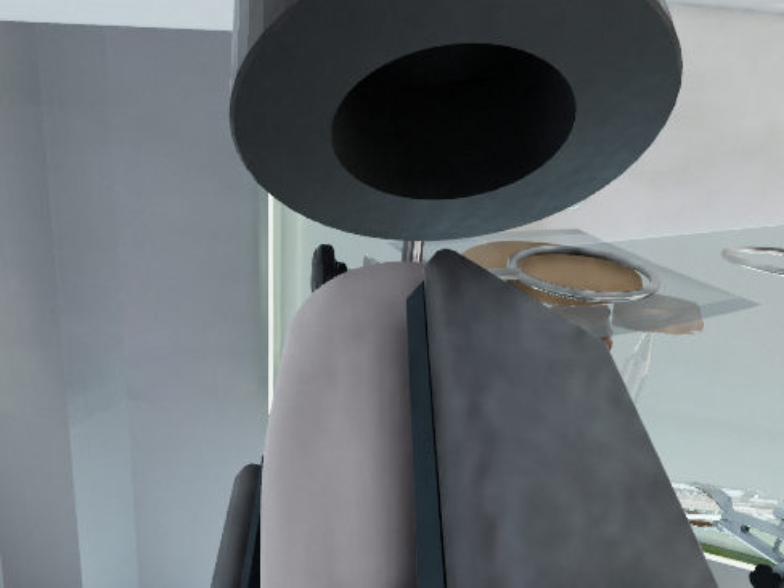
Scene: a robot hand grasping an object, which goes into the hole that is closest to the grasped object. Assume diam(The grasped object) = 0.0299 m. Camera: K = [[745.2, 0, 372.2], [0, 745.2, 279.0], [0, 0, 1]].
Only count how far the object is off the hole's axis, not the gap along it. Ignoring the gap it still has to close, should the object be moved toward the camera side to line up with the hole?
Yes
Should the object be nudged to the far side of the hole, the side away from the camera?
No
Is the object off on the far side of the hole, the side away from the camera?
Yes
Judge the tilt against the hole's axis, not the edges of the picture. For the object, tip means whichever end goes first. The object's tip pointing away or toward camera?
away
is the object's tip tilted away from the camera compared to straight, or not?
yes
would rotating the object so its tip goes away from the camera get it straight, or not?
no
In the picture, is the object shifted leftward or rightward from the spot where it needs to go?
It's shifted leftward.
